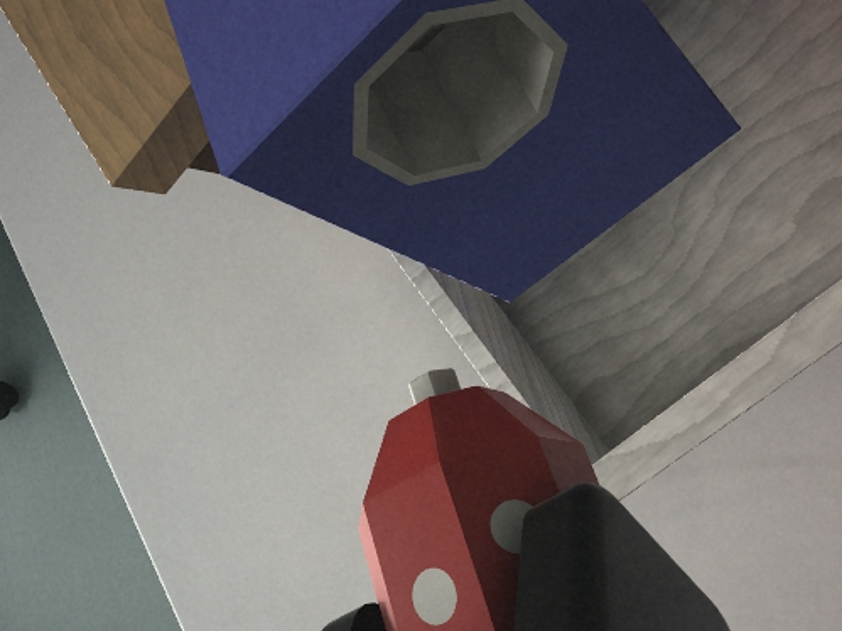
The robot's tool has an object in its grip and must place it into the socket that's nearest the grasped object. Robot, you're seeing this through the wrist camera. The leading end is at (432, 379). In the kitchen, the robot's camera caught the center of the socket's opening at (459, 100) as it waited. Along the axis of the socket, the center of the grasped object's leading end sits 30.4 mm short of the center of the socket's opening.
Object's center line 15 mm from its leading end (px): (478, 516)
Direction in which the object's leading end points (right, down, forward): [-0.29, -0.86, 0.43]
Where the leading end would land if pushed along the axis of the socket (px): (343, 171)
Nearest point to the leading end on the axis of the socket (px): (571, 302)
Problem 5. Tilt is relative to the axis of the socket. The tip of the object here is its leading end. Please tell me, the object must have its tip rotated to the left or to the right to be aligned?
To the left.
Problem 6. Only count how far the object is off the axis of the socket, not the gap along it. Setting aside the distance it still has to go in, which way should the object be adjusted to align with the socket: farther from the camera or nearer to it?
Nearer
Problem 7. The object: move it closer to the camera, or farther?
Closer
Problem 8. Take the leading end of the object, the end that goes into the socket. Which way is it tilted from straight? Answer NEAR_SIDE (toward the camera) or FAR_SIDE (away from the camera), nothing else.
NEAR_SIDE
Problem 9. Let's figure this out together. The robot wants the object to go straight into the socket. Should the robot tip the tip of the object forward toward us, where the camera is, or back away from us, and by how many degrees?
Back away from us, 3 degrees.
